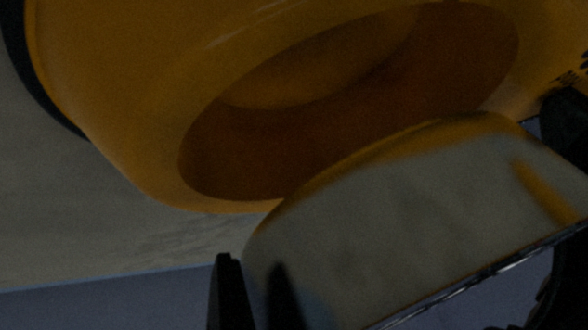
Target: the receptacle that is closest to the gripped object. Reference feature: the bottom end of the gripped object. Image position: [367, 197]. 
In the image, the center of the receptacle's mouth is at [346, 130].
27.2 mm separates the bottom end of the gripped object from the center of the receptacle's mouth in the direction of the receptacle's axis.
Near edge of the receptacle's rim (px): [310, 36]
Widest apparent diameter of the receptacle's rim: 365 px
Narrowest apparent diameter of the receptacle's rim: 148 px
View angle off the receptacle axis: 67.4°
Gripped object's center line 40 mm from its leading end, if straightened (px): [410, 305]
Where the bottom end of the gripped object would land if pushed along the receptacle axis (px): [341, 132]
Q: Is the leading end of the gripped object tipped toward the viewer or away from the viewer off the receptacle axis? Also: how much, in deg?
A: Away, 2.2°
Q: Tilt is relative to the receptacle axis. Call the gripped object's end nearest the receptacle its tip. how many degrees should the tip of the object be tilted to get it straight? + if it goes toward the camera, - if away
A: +2.2°
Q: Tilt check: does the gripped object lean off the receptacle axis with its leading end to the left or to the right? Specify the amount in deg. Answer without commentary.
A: Left, 8.0°
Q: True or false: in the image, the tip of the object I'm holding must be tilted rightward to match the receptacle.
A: True
